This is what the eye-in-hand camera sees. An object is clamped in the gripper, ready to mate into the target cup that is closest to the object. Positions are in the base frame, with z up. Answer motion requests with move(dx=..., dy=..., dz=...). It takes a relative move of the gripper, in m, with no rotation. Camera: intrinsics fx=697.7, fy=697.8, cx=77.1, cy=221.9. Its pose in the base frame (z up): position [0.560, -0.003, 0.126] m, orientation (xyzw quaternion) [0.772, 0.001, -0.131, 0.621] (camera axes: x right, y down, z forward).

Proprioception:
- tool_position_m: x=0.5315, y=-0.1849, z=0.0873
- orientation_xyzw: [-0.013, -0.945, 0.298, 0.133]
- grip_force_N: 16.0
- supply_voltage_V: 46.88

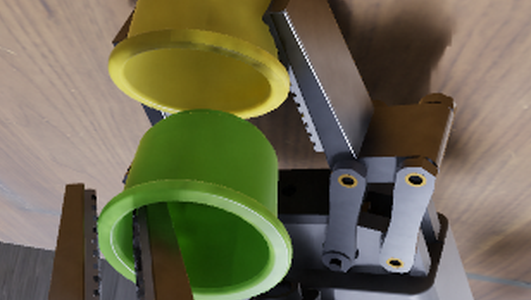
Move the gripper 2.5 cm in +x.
move(dx=0.0250, dy=0.0000, dz=0.0000)
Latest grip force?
16.0 N
